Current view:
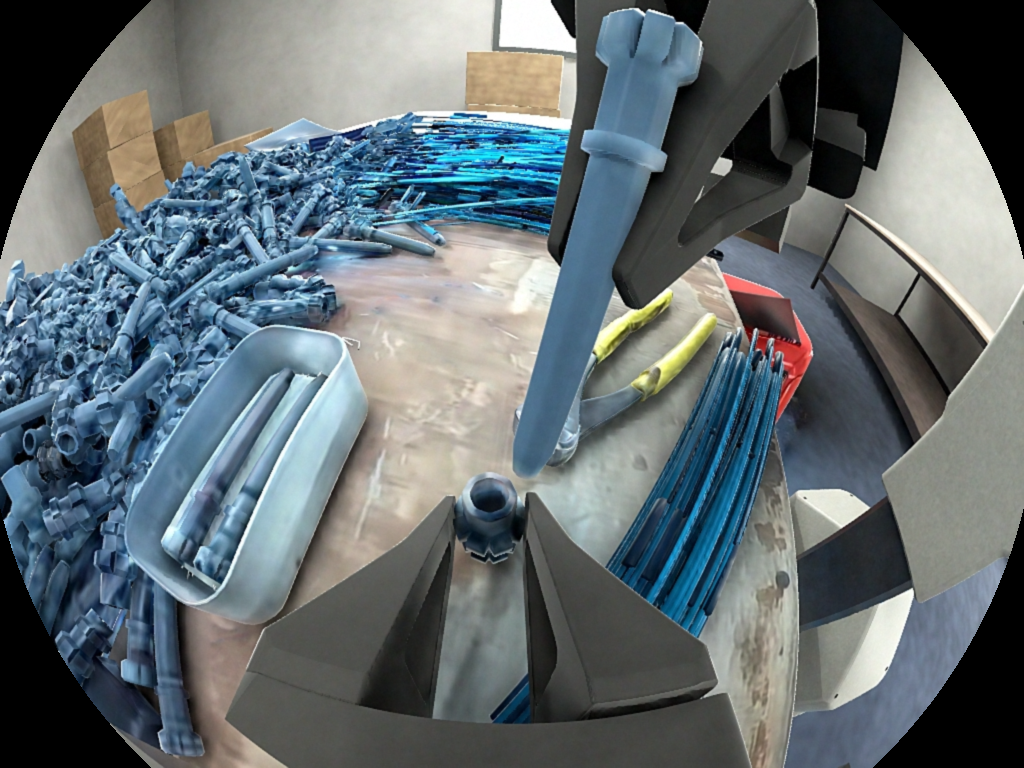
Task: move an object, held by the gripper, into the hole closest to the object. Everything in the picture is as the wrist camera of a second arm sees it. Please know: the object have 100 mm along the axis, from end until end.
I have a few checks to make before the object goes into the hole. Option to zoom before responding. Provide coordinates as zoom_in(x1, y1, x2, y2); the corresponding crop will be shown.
zoom_in(460, 350, 690, 580)
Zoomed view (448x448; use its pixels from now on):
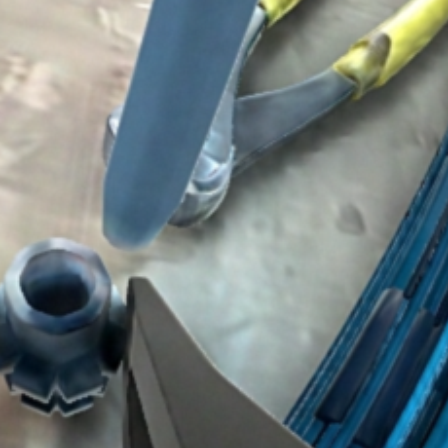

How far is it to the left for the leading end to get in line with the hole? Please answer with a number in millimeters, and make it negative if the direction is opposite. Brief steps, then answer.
Leading end at (127, 232), hole at (57, 282)
Gap along the axis ≈ 8.7 mm
Pushed straight in, it lands at (121, 262)
Its miss has a component of 61.8 px to the right
Scale that way ≈ 7.19 px/mm
Offset = 61.8 / 7.19 = 8.6 mm
Answer: +8.6

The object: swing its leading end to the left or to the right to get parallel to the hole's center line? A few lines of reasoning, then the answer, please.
Leading end at (127, 232)
30 mm back along its center line: (191, 39)
If it were straight, that would be at (154, 79)
The difference has a component of 37.6 px to the right
At about 9.8 px/mm, that's 37.6 / 9.8 = 3.8 mm
Its back end leans asin(3.8 / 30) = 7° that way, so its leading end points to the left
Answer: Right

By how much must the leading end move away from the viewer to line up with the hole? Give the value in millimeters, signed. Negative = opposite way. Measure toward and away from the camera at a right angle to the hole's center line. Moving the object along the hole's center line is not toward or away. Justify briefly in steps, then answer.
Leading end at (127, 232), hole at (57, 282)
Gap along the axis ≈ 8.7 mm
Pushed straight in, it lands at (121, 262)
Its miss has a component of 26.0 px away from the viewer
Scale that way ≈ 6.35 px/mm
Offset = 26.0 / 6.35 = 4.1 mm
Answer: -4.1

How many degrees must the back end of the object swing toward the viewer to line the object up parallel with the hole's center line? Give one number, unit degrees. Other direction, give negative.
+14

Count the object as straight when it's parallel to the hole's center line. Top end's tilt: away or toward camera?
away

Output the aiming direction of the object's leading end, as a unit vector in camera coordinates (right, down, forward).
[-0.21, 0.82, 0.54]
